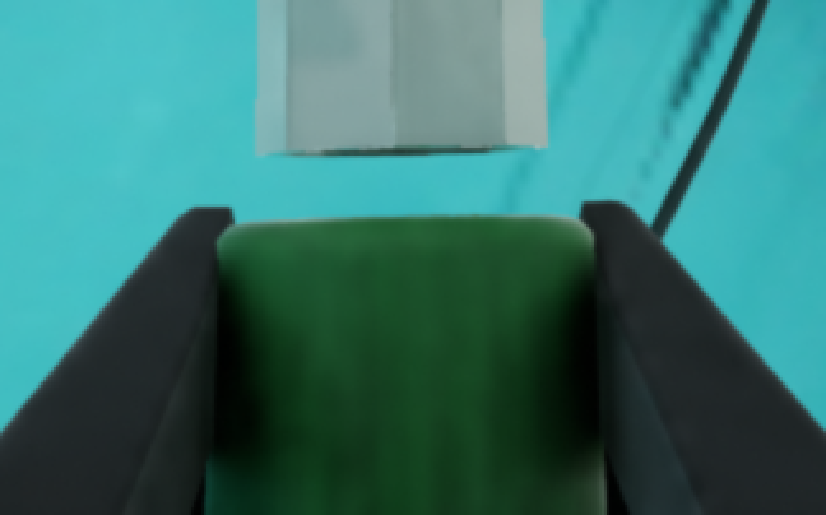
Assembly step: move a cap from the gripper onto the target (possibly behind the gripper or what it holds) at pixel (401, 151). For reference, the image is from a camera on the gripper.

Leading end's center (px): [405, 219]
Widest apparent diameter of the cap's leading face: 378 px
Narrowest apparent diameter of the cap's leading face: 10 px
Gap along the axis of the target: 0.0040 m
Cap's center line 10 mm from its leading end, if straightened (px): [407, 397]
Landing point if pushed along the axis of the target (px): [404, 150]
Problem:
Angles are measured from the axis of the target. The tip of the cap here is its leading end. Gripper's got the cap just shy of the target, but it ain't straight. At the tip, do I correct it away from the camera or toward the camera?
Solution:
Toward
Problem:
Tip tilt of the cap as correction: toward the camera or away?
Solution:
As correction, the tip should be tilted 2° toward the camera.
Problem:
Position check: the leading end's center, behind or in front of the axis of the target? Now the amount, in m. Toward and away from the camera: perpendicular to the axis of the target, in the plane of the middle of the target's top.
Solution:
Unclear from this view: somewhere between 0.0100 m in front and 0.0090 m behind. I'd look again from closer, or from another side.
